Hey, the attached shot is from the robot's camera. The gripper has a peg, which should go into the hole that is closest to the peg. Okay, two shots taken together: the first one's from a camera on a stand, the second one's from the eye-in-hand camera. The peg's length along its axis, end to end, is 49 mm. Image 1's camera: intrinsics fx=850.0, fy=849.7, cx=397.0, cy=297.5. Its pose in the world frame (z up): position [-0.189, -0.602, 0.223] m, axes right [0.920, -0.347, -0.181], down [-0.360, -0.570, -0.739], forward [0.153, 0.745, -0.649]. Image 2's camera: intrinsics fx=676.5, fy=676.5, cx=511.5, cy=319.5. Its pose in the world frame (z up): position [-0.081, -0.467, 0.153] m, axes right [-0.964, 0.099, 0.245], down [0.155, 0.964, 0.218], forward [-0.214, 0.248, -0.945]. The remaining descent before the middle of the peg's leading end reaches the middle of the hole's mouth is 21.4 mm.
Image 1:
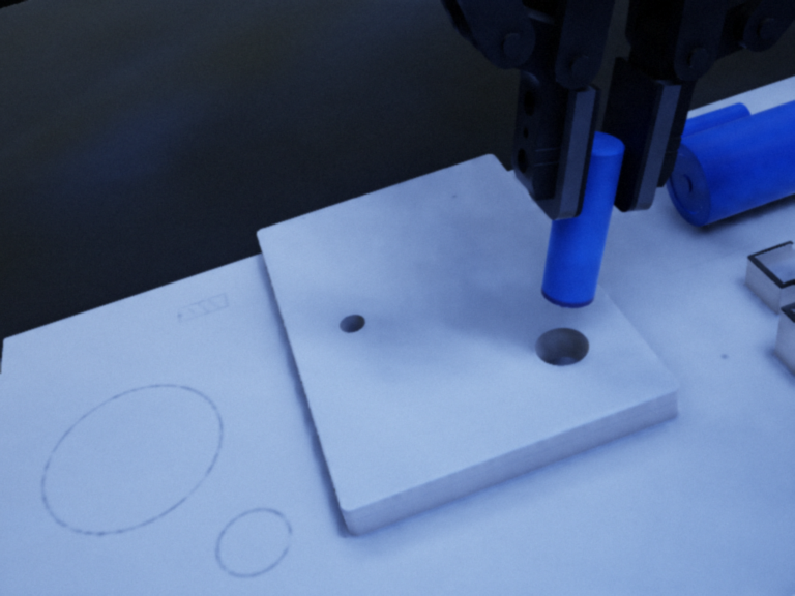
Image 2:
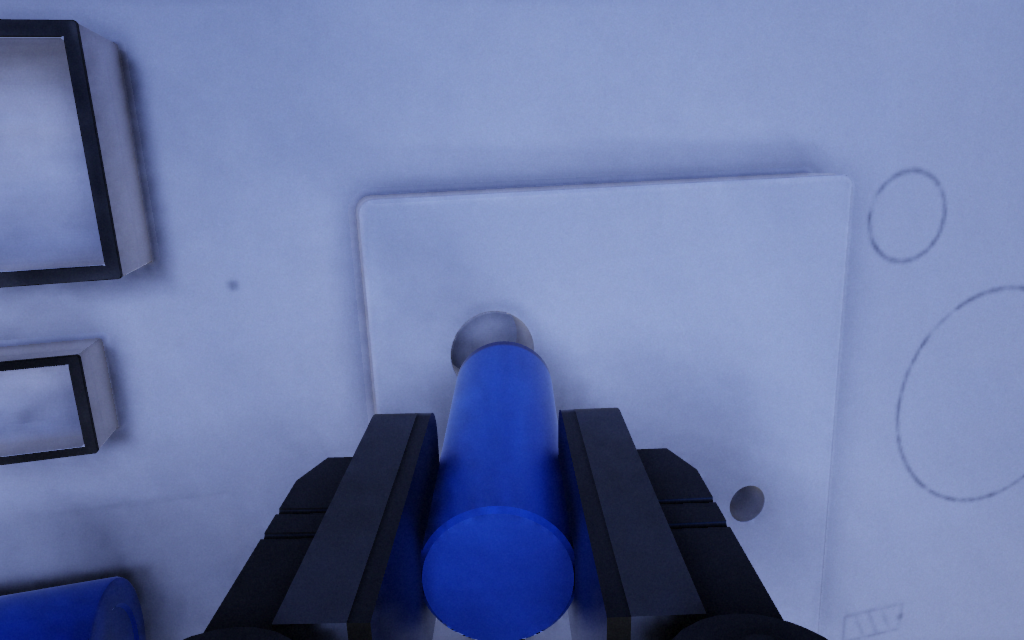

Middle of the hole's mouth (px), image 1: [561, 346]
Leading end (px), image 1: [567, 294]
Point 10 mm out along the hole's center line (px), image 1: [560, 323]
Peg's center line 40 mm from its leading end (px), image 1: [589, 173]
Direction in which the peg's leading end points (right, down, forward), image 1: [-0.04, 0.83, 0.56]
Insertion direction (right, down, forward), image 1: [0.18, 0.74, 0.65]
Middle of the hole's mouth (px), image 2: [493, 353]
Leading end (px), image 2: [504, 385]
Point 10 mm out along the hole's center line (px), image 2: [505, 367]
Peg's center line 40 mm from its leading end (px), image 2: [500, 523]
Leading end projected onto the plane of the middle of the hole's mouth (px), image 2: [478, 352]
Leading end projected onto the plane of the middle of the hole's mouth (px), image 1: [570, 344]
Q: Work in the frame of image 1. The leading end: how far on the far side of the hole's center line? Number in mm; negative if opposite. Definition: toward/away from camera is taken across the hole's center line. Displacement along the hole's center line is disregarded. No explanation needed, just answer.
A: 0.6
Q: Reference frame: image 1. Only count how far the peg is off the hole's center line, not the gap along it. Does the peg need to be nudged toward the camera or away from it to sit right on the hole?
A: Toward it
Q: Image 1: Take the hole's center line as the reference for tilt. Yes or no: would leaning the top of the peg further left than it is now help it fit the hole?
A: yes
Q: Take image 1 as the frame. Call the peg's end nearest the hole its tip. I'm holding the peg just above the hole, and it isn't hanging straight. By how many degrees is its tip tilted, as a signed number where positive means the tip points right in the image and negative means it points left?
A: -12°
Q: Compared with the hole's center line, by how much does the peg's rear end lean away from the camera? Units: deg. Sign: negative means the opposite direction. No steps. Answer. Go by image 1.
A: 9
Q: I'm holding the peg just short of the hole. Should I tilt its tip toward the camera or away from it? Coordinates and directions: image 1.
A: Away from the camera.
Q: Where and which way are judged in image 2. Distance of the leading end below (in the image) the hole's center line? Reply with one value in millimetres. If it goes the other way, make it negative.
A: -0.4
